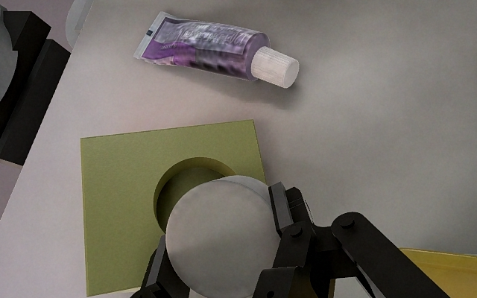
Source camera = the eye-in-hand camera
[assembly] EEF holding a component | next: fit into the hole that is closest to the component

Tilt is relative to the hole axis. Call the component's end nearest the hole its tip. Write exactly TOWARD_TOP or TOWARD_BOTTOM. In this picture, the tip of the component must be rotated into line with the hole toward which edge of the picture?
TOWARD_BOTTOM
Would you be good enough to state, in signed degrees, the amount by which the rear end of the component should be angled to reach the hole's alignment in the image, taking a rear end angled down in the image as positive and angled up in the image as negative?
-19°
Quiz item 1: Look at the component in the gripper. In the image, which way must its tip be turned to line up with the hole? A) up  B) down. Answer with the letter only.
B
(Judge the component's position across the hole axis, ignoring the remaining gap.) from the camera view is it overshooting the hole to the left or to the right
to the right
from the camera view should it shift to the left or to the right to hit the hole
to the left
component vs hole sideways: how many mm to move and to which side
20.8 mm, left
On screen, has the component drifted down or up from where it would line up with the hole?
Down
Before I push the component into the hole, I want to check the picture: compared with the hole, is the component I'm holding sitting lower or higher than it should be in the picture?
lower
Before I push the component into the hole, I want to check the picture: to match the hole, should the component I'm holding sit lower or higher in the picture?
higher
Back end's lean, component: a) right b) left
b
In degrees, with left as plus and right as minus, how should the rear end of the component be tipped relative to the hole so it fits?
-20°
